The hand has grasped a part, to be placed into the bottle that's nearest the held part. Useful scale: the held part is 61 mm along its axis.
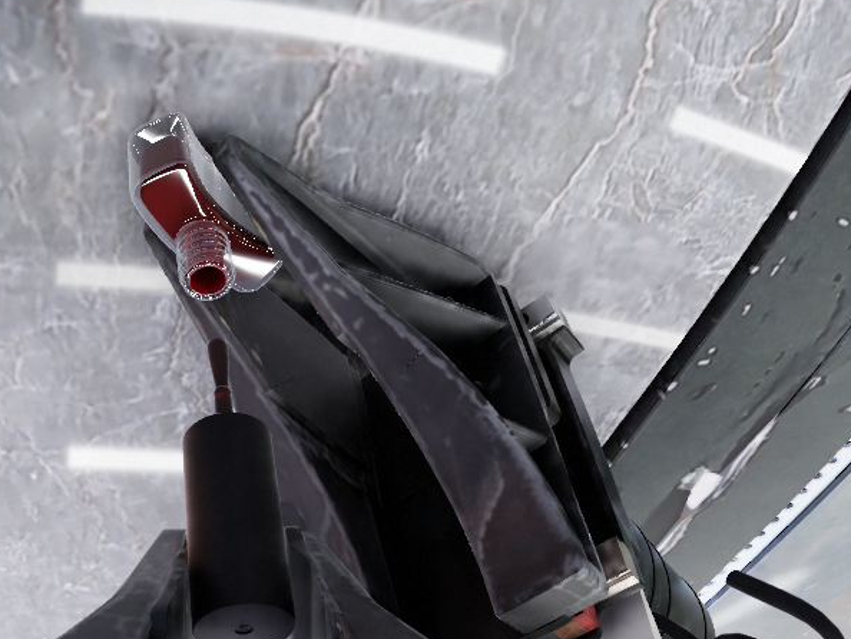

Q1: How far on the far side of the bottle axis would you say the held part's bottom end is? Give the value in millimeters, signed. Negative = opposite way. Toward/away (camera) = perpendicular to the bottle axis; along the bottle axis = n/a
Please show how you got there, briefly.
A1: Leading end at (216, 342), bottle at (208, 280)
Gap along the axis ≈ 22.8 mm
Pushed straight in, it lands at (208, 267)
Its miss has a component of 12.8 px to the near side
Scale that way ≈ 3.74 px/mm
Offset = 12.8 / 3.74 = 3.4 mm
Answer: -3.4

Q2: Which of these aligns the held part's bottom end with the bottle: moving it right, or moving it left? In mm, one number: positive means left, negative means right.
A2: 0.5

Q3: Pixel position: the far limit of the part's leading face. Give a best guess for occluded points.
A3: (217, 350)

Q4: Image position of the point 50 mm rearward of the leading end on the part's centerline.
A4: (237, 567)

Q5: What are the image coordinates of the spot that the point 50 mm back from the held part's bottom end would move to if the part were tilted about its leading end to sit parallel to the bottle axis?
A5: (241, 569)

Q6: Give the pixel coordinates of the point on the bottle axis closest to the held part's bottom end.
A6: (215, 355)
